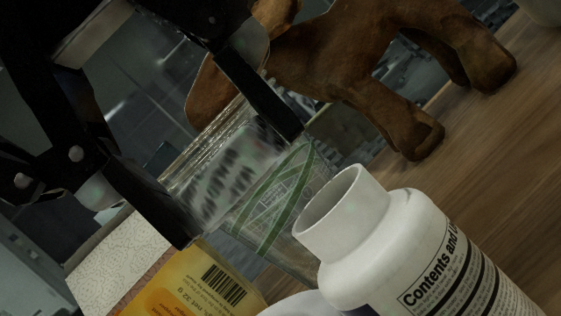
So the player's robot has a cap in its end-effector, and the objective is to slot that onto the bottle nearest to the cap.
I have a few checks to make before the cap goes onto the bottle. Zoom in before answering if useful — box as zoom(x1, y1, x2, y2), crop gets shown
zoom(190, 96, 410, 316)
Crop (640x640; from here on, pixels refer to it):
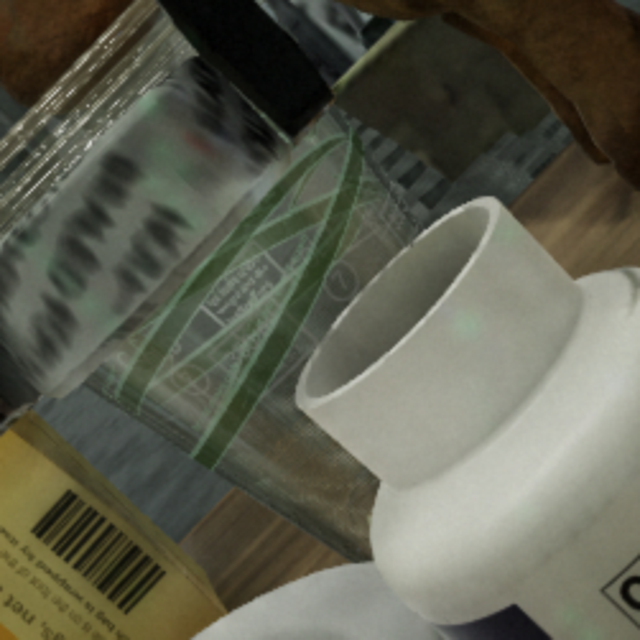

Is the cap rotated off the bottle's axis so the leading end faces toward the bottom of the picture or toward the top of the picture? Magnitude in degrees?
1° down

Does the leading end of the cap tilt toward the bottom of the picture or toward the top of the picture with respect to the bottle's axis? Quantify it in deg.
1° down

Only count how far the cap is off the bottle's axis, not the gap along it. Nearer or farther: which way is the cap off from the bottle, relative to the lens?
Farther

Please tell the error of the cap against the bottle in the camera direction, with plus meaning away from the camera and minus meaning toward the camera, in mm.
+9.5 mm

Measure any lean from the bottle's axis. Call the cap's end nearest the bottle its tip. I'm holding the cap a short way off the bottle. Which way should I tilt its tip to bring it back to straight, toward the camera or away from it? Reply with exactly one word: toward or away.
away

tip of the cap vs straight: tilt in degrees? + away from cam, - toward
-5°
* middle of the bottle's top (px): (394, 299)
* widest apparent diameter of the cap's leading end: 347 px
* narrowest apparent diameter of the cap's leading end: 14 px
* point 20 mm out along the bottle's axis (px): (263, 172)
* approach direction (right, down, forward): [0.71, 0.69, 0.13]
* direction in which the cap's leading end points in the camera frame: [0.71, 0.70, 0.03]
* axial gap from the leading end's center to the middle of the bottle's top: 17.5 mm
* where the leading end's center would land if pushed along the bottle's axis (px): (287, 384)
